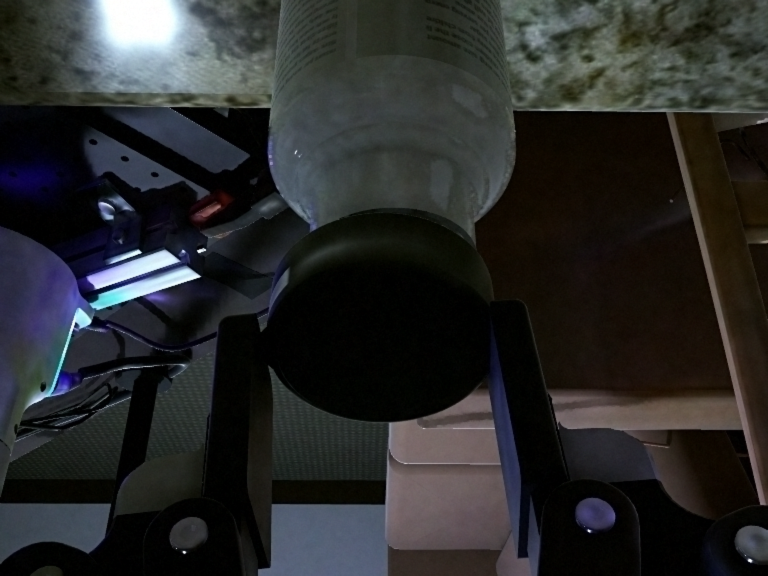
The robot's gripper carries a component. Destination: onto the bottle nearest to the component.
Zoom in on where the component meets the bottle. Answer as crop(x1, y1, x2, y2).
crop(200, 160, 560, 520)
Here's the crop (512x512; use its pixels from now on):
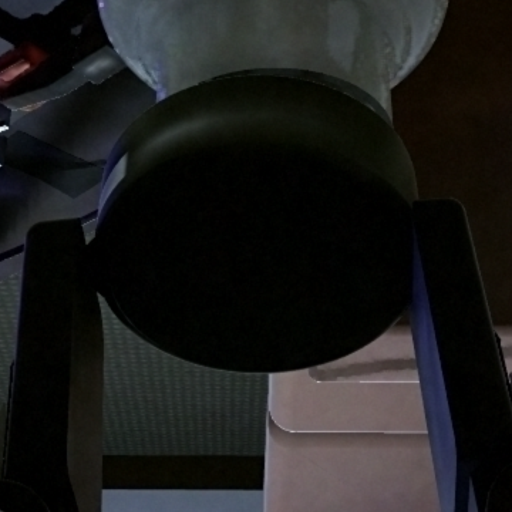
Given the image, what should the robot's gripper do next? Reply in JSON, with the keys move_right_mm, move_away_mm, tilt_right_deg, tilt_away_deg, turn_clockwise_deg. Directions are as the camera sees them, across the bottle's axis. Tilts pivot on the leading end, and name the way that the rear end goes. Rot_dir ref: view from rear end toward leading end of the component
{"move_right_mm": 1.9, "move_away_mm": -0.1, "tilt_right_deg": -1, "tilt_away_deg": 14, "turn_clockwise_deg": 0}
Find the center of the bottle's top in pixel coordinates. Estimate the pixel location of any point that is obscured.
[273, 141]
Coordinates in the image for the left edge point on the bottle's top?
[153, 141]
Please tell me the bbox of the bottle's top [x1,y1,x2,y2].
[155, 67, 393, 203]
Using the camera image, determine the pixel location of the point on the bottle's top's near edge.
[274, 66]
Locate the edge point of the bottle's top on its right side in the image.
[394, 140]
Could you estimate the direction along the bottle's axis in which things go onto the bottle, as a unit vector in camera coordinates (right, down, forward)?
[0.00, -0.84, 0.54]
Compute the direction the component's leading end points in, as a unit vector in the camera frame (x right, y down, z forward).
[-0.01, -0.69, 0.73]
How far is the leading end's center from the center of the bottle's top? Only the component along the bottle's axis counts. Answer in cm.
0.8 cm
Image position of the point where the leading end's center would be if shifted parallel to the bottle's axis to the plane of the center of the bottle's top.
[259, 141]
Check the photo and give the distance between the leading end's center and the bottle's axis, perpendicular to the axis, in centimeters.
0.2
